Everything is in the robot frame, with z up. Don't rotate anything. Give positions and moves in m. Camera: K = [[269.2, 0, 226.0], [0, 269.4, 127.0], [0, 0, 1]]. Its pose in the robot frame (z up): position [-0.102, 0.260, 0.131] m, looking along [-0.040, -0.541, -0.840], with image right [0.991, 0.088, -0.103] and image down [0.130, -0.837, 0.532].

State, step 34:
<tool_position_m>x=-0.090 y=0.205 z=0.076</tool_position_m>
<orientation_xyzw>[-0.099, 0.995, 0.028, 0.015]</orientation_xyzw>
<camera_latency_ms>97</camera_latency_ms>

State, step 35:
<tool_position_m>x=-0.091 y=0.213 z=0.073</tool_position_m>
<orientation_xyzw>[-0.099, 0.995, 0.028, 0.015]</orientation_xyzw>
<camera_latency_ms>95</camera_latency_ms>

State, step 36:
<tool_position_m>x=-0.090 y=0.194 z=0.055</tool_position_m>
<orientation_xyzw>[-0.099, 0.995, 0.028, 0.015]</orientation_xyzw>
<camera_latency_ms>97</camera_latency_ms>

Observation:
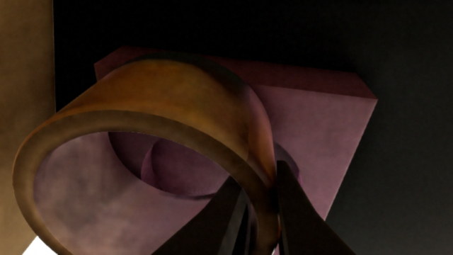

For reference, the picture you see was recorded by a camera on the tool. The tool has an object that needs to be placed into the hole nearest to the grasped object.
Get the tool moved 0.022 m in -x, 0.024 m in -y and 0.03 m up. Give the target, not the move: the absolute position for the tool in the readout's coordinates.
x=-0.112 y=0.170 z=0.085

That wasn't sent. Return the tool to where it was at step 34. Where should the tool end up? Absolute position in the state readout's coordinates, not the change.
x=-0.090 y=0.205 z=0.076
